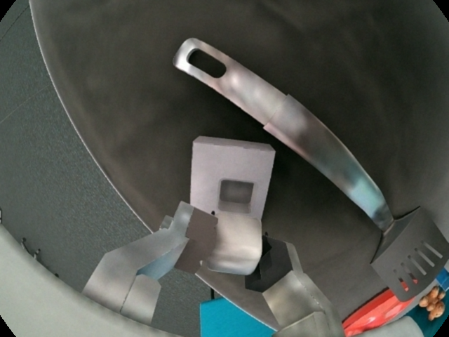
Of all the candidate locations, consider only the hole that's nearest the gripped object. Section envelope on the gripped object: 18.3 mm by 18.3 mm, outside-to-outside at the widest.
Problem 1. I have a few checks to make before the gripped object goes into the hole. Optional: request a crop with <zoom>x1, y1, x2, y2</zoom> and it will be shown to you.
<zoom>180, 150, 330, 300</zoom>
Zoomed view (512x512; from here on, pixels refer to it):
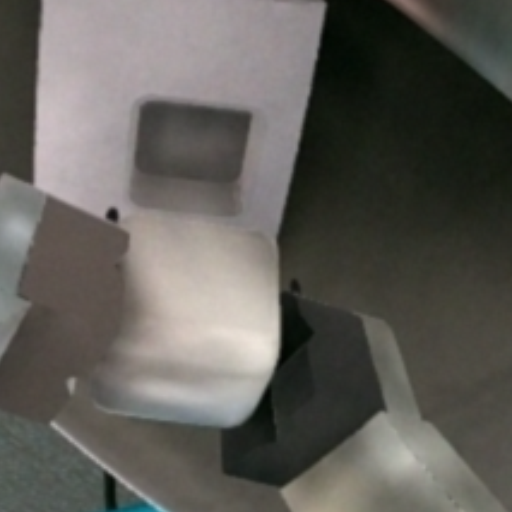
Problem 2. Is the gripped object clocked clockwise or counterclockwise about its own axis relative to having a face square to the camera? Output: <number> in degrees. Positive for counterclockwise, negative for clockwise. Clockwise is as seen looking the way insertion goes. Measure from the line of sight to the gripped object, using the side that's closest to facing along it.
-3
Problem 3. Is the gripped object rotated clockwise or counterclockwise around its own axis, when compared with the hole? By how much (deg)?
0 degrees
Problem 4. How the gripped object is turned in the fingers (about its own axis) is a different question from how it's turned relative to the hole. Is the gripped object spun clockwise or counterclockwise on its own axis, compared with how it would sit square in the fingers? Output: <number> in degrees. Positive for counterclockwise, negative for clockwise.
+21
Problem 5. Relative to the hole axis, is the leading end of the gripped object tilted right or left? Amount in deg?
Right, 4 degrees
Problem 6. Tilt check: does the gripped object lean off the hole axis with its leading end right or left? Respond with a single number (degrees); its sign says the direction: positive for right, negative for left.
+4
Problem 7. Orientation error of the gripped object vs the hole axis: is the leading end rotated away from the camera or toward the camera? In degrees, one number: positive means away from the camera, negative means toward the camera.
-15
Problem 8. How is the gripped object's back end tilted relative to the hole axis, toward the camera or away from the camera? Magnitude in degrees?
Away, 15 degrees
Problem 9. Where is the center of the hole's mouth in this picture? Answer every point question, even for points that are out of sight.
(193, 161)
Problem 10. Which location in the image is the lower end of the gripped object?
(189, 259)
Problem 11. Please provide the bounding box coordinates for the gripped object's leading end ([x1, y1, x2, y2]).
[113, 201, 278, 306]
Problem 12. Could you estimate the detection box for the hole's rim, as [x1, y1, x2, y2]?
[126, 97, 264, 218]
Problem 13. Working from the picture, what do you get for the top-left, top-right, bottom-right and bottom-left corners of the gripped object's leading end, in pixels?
(118, 201), (278, 222), (250, 306), (113, 288)
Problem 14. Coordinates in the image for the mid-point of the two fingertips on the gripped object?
(179, 294)
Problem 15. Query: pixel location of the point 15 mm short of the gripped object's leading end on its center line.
(177, 369)
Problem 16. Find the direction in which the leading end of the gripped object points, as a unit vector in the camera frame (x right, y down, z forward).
[0.12, -0.55, 0.82]
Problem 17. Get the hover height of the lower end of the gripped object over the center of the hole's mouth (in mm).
25.4 mm
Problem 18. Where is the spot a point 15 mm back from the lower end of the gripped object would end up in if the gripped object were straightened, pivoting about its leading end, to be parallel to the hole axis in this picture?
(188, 348)
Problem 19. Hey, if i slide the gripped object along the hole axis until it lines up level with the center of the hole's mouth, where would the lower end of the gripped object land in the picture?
(190, 159)
